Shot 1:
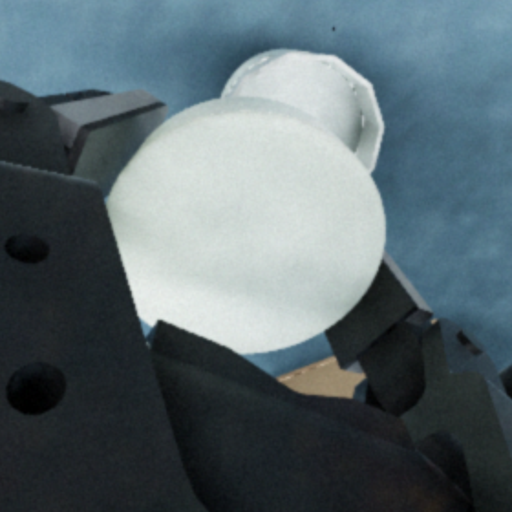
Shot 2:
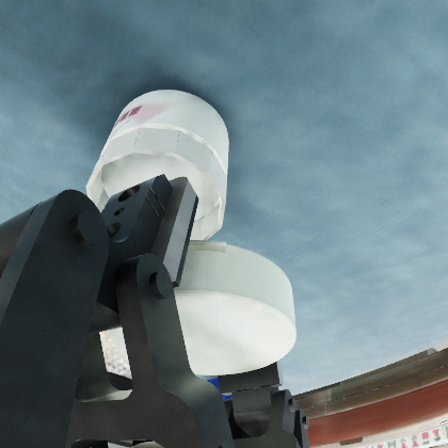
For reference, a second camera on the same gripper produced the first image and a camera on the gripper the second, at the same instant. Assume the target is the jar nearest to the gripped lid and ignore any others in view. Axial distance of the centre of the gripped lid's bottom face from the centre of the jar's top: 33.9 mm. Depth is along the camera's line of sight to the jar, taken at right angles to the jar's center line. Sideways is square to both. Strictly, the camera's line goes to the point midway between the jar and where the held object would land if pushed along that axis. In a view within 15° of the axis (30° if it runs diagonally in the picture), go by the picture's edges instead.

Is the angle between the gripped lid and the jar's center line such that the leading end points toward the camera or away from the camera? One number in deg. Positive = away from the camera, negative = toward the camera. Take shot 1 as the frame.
-1

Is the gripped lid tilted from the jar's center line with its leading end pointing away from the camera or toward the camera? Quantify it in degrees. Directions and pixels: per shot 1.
1° toward
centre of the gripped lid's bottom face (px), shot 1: [241, 217]
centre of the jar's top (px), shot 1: [299, 144]
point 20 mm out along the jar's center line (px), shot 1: [314, 165]
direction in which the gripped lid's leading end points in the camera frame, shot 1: [-0.02, -0.47, 0.88]
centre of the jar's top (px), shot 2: [154, 207]
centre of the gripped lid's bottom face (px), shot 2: [203, 297]
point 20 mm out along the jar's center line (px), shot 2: [144, 250]
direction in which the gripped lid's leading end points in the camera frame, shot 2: [0.03, -0.72, 0.69]
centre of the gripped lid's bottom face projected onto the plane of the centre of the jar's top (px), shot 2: [210, 217]
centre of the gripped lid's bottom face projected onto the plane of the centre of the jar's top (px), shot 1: [236, 169]
